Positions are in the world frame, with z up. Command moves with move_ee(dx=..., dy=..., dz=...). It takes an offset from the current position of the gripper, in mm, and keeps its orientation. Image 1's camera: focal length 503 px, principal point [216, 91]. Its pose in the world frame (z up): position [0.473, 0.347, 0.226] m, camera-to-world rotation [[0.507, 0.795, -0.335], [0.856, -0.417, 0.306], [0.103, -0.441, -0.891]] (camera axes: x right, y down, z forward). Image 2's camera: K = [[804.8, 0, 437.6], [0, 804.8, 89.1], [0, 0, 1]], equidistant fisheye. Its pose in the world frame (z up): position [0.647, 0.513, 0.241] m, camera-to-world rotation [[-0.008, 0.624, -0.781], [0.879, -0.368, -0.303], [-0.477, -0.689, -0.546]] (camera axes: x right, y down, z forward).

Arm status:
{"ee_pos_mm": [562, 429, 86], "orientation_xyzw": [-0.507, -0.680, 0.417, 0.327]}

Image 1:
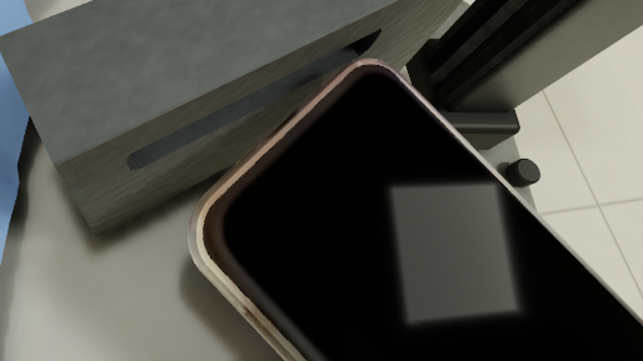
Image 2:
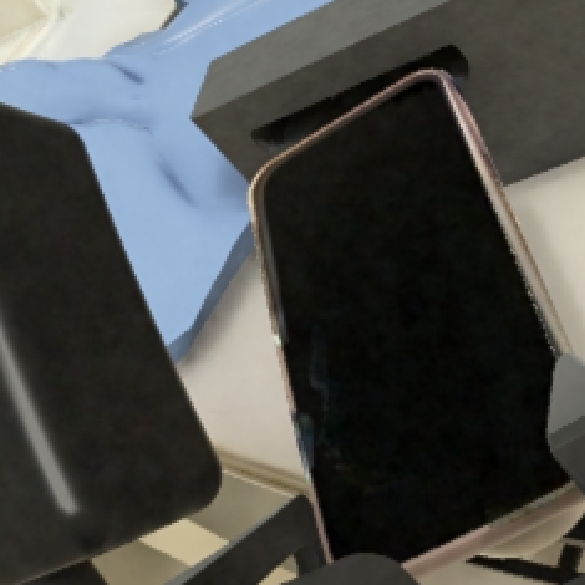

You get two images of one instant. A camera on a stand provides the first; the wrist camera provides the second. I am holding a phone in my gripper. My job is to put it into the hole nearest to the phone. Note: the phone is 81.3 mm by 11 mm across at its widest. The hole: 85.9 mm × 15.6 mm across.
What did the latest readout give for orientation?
[-0.507, -0.680, 0.417, 0.327]

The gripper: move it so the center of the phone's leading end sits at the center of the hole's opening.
move_ee(dx=-10, dy=3, dz=-1)
